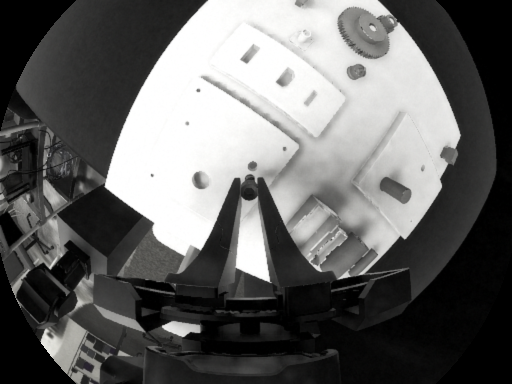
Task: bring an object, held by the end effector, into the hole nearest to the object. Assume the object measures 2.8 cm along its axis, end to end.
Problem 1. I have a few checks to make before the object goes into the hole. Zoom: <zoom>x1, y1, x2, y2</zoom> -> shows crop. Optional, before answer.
<zoom>180, 130, 280, 230</zoom>
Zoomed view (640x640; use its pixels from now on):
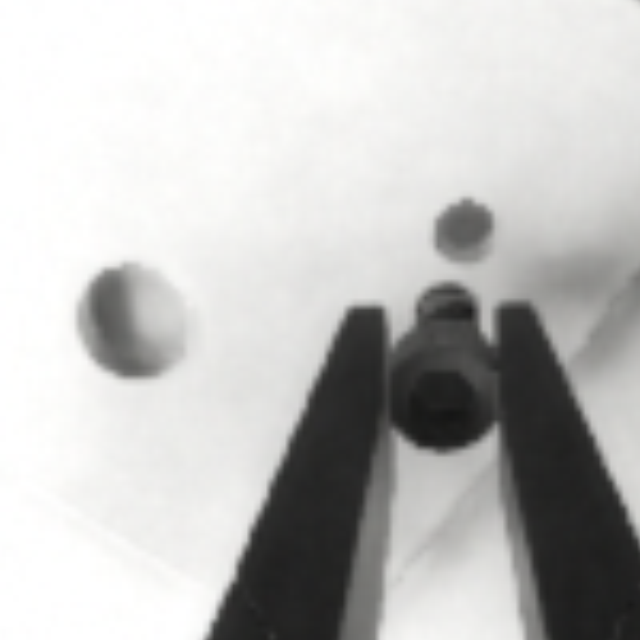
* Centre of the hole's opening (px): (466, 233)
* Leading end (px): (446, 310)
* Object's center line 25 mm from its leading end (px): (443, 388)
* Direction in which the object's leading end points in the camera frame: [-0.02, -0.41, 0.91]
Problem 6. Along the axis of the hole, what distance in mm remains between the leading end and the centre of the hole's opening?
Can't tell exactly when looking along the axis: about 3 to 20 mm. A look from the side would help.
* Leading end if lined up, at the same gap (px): (469, 257)
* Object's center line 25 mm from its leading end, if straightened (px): (449, 380)
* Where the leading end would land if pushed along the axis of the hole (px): (445, 282)
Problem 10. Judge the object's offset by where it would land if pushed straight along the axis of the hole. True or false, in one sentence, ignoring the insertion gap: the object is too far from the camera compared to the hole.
True, it is too far from the camera.
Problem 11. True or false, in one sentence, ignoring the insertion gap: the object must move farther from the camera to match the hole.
False, it must not move farther from the camera.
